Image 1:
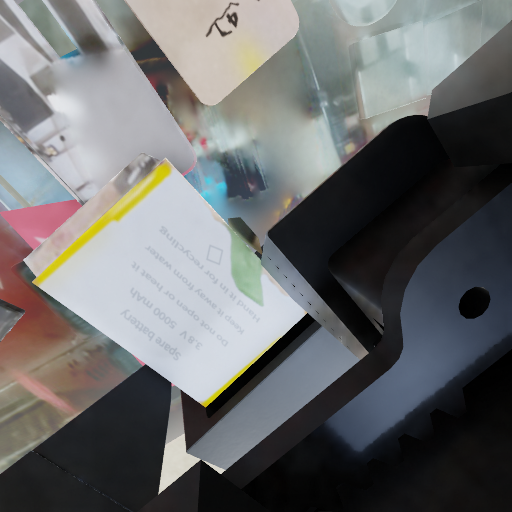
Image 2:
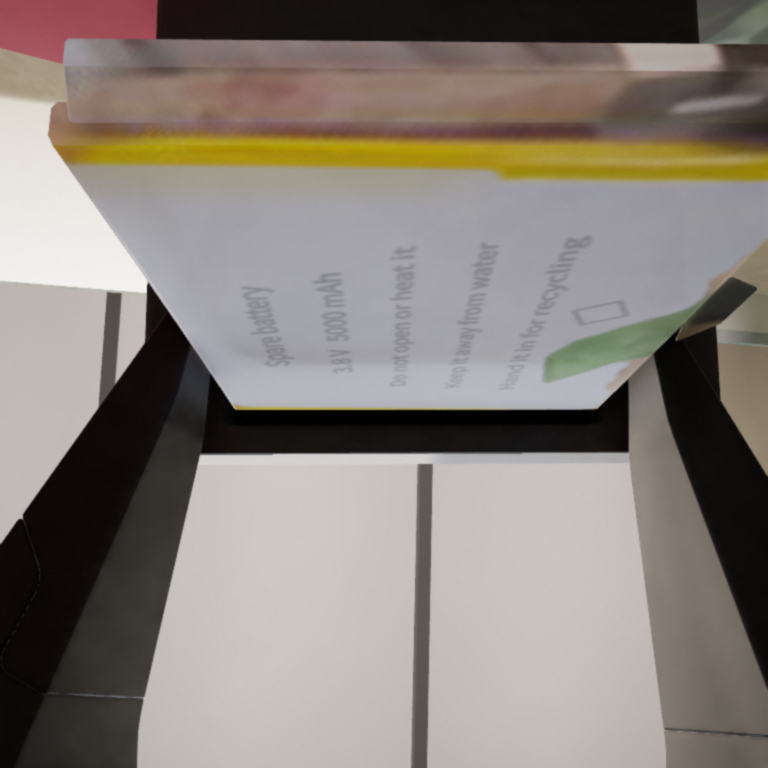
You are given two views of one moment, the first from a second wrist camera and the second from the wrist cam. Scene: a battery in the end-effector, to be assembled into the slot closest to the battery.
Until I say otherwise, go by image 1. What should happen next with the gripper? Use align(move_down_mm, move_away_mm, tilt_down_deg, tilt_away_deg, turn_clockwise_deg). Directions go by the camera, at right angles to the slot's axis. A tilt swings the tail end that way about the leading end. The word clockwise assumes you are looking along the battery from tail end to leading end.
align(0.2, 0.5, 3, -7, 0)
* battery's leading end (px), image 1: [256, 358]
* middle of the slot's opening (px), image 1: [259, 361]
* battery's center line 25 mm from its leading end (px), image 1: [217, 323]
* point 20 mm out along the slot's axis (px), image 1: [230, 338]
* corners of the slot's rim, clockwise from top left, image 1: [204, 403], [309, 306], [318, 317], [207, 420]
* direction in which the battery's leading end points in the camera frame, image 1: [0.64, 0.69, 0.35]
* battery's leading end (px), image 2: [415, 399]
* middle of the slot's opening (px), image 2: [412, 399]
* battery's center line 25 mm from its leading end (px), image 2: [421, 353]
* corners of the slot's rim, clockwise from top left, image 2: [222, 374], [603, 372], [605, 424], [221, 425]
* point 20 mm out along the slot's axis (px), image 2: [415, 382]
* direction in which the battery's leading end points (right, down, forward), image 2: [0.00, 0.27, 0.96]
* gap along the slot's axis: 3.0 mm
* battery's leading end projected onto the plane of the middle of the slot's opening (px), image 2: [414, 401]
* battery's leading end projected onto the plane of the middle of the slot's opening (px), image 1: [260, 361]
